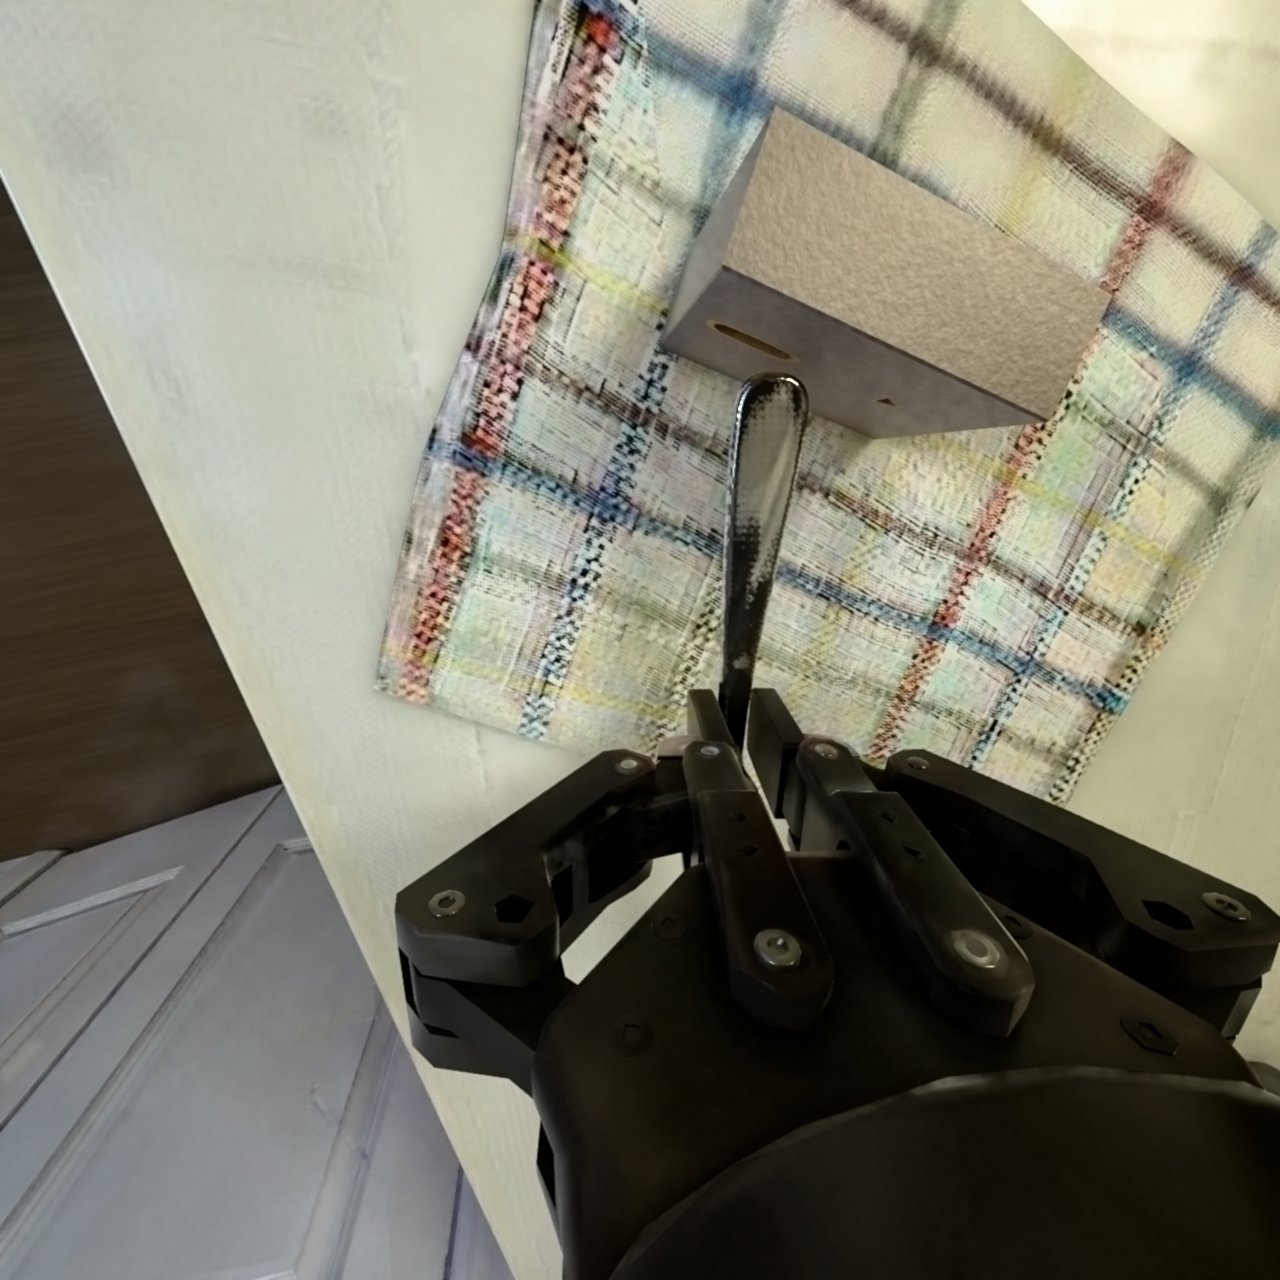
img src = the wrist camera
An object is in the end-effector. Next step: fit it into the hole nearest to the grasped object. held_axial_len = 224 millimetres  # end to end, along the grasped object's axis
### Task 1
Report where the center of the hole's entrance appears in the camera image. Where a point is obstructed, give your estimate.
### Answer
(753, 342)
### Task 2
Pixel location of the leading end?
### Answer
(776, 371)
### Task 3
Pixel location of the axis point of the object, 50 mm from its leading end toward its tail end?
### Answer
(749, 572)
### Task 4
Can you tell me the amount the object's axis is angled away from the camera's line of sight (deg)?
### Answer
85 deg
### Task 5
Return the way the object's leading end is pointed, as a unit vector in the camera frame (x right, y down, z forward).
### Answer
[0.06, -0.93, -0.37]
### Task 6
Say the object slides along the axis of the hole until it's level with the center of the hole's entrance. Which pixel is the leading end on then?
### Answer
(783, 354)
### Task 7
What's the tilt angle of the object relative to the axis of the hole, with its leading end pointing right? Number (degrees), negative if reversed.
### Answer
-15
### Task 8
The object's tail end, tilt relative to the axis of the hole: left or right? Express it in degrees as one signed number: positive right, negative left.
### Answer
15
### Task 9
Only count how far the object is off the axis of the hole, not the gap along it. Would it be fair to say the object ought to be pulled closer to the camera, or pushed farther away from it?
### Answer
pulled
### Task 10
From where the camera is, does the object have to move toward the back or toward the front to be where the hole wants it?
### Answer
front
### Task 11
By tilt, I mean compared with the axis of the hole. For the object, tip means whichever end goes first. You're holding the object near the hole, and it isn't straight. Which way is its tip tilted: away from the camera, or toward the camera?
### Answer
toward
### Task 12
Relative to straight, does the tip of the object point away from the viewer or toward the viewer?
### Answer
toward
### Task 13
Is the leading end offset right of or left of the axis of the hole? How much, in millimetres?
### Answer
Right, 8 mm
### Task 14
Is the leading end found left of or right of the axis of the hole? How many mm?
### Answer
Right, 8 mm
